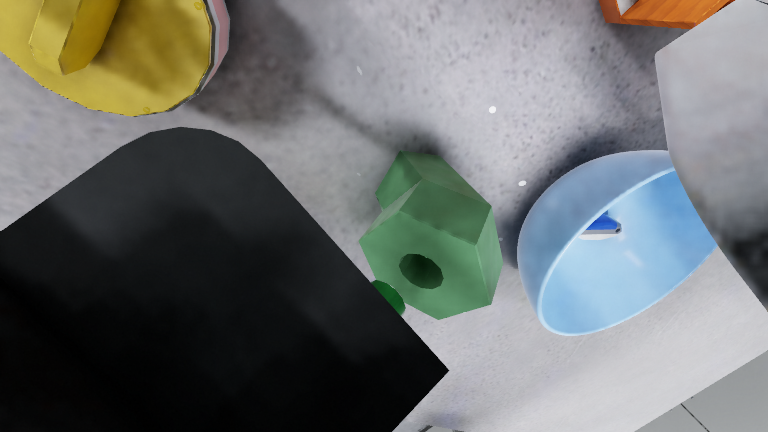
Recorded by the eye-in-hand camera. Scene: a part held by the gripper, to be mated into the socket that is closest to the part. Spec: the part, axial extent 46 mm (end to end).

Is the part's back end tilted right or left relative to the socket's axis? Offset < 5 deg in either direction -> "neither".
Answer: Left
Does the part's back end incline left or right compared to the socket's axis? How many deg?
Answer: Left, 10 deg
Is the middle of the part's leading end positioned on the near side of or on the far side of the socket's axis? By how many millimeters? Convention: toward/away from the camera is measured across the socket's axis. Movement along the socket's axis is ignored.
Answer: Near side, 0.9 mm
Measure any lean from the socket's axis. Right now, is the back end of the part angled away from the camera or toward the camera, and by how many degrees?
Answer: Away from the camera, 5 degrees
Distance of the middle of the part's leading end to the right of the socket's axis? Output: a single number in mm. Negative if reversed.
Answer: -6.1
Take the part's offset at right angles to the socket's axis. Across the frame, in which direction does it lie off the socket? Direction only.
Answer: left
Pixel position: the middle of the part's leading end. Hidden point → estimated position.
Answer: [389, 295]
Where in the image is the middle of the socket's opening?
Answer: [420, 271]
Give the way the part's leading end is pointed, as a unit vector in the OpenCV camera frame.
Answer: [0.60, -0.53, 0.60]
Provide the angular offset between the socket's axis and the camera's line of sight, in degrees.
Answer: 51 deg
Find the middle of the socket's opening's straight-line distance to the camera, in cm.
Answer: 13.6 cm
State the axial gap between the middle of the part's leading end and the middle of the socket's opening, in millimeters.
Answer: 18.4 mm
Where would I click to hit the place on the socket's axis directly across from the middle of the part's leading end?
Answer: [402, 305]
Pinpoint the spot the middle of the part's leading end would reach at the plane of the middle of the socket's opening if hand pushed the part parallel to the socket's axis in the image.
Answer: [408, 263]
